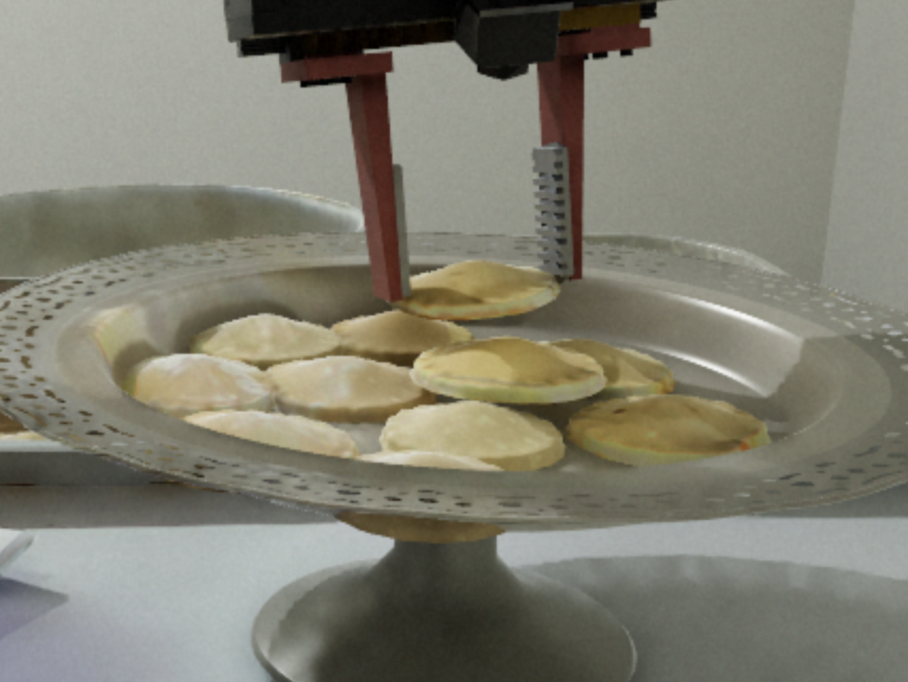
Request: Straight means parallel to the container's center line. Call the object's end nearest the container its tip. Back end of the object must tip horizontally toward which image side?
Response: Right

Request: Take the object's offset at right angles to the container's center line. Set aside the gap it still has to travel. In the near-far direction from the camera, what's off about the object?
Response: It's too far from the camera.

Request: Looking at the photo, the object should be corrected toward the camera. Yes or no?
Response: Yes

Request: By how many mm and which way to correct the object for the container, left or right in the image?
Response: 3.9 mm left

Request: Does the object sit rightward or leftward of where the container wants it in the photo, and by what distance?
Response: Rightward, 3.9 mm

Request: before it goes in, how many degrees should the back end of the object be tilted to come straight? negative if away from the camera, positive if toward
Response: -2°

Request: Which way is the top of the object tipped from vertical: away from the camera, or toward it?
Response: toward

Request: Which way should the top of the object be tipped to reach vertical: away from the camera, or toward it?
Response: away
